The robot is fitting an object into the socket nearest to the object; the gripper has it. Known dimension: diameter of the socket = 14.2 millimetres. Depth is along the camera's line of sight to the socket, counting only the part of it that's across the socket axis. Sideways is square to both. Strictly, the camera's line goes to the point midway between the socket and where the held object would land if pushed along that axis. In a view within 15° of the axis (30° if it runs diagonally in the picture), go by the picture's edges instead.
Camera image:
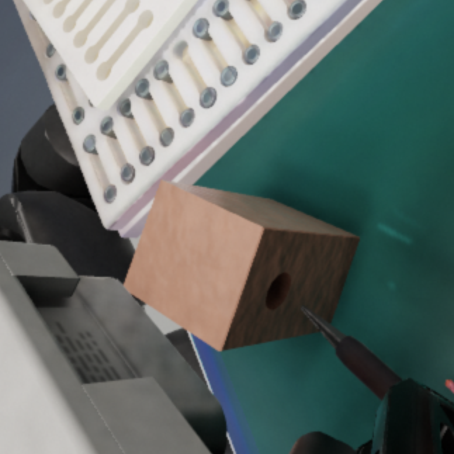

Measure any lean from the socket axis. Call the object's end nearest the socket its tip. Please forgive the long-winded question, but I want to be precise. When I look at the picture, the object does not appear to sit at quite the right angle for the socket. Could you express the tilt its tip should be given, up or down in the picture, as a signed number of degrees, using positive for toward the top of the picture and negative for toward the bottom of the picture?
-11.3°
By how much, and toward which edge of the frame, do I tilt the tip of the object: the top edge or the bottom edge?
11.3° toward the bottom edge
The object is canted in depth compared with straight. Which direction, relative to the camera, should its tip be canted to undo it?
Toward the camera
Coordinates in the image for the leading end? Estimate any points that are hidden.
[302, 306]
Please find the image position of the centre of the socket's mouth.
[278, 291]
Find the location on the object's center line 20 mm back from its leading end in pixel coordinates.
[338, 340]
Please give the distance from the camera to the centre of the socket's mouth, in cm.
21.7 cm
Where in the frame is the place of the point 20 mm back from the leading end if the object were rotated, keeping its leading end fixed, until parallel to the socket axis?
[349, 332]
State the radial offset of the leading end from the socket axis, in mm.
2.0
